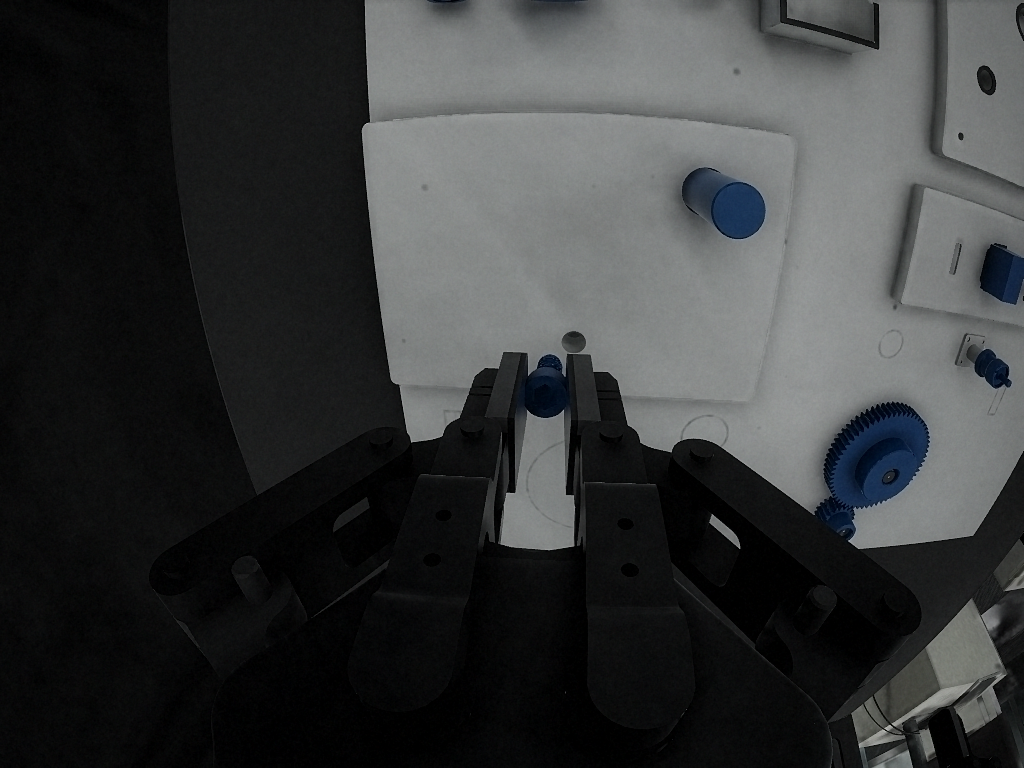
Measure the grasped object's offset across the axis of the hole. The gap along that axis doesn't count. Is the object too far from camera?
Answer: No
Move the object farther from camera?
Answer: Yes
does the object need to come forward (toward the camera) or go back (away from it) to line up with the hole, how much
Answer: back, 2.3 mm
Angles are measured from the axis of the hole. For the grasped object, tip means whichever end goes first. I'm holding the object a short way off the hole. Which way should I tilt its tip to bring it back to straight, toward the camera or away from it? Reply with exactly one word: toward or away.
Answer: toward
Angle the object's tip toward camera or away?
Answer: toward
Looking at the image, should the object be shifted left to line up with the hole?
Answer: No
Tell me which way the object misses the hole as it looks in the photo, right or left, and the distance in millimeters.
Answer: Left, 7.6 millimeters
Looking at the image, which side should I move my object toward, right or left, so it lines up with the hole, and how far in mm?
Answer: Right, 7.6 mm
